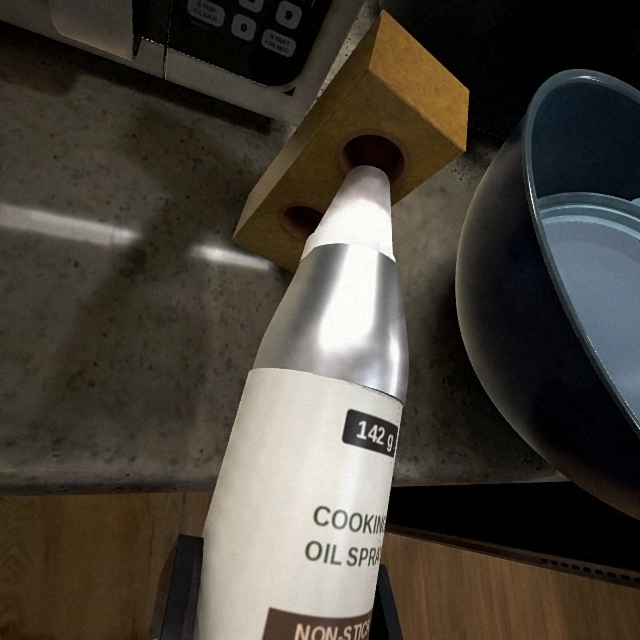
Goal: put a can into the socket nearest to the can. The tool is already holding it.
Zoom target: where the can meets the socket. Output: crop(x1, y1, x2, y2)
crop(210, 40, 500, 330)
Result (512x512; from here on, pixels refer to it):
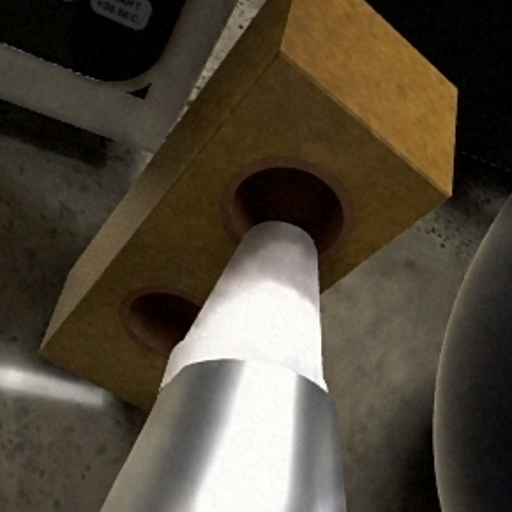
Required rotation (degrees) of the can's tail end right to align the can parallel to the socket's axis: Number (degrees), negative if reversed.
1
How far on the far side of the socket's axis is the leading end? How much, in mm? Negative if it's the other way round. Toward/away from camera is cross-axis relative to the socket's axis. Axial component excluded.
1.9
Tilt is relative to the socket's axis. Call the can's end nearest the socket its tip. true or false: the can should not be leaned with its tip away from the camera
false
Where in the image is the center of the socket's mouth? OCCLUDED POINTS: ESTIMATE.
(286, 217)
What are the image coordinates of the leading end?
(280, 241)
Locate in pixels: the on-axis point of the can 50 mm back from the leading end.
(240, 426)
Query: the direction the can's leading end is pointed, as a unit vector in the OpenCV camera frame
[0.22, -0.92, 0.34]
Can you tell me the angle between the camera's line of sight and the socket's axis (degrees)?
41°
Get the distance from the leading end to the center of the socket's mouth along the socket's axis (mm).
6.3 mm
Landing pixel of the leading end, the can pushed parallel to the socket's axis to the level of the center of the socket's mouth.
(284, 223)
